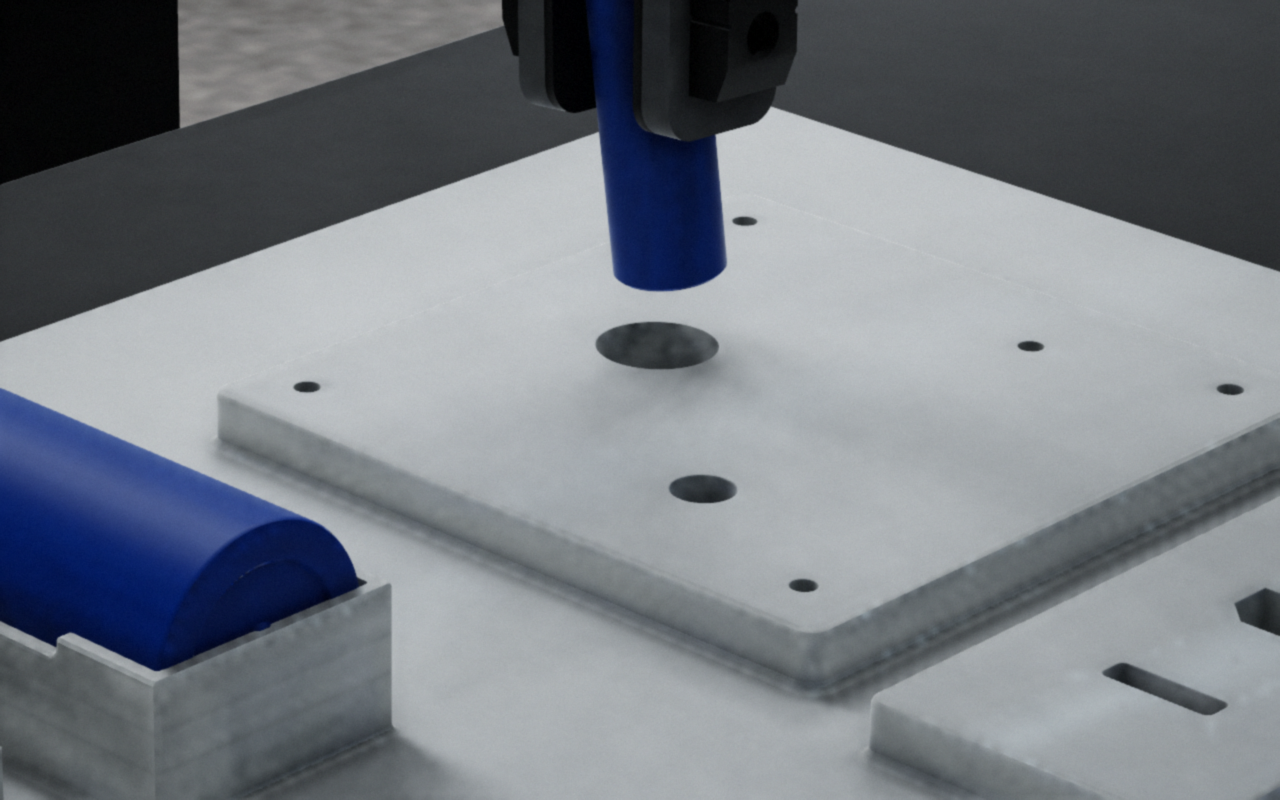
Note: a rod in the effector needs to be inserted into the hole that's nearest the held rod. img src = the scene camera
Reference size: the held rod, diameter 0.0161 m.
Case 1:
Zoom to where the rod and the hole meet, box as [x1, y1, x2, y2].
[510, 140, 840, 470]
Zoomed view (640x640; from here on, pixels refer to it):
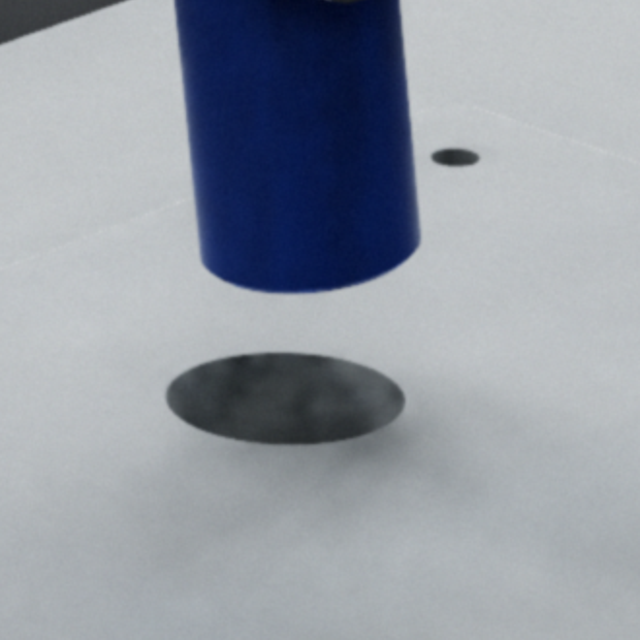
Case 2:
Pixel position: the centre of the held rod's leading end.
(311, 251)
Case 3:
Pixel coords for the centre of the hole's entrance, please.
(285, 397)
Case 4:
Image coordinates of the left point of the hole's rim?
(166, 394)
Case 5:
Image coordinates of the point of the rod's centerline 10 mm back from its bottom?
(298, 124)
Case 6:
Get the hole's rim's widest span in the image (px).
235
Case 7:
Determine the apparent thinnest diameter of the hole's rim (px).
90
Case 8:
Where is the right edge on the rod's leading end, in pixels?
(421, 243)
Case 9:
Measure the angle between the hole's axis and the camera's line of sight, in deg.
67
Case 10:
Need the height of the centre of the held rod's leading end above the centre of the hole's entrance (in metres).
0.010
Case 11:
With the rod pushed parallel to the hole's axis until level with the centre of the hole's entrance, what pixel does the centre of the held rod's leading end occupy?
(308, 380)
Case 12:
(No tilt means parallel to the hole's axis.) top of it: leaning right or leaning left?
left
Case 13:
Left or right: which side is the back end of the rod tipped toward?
Left
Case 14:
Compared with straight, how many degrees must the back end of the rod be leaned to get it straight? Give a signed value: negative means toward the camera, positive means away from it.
+2°
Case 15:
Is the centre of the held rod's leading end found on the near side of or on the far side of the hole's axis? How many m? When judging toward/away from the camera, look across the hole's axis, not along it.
0.003 m to the far side
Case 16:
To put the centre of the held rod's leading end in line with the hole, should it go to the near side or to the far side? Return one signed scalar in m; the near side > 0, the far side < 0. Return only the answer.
0.003
